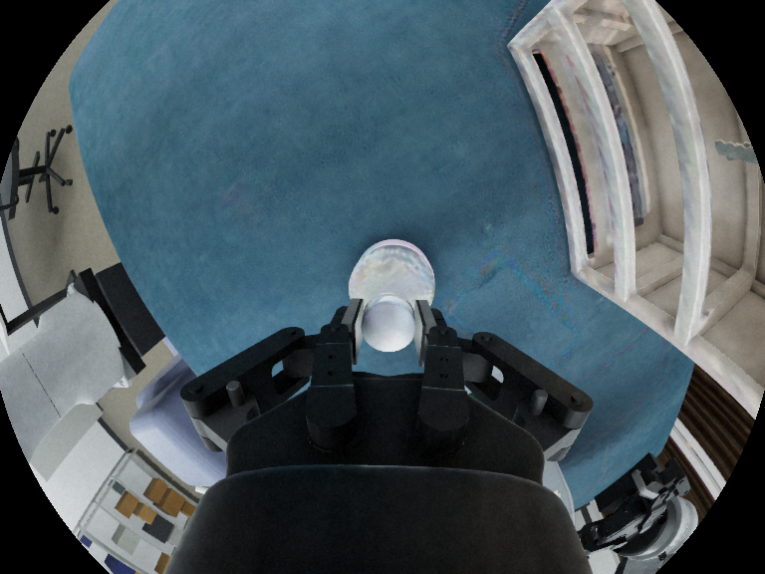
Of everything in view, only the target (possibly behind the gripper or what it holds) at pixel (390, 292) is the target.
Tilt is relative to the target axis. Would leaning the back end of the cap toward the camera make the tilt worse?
Yes
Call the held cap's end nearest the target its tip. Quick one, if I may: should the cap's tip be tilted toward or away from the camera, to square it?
Toward
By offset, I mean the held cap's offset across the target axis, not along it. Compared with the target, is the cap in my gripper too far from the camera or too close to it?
It's too far from the camera.
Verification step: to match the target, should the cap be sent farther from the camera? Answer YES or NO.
NO
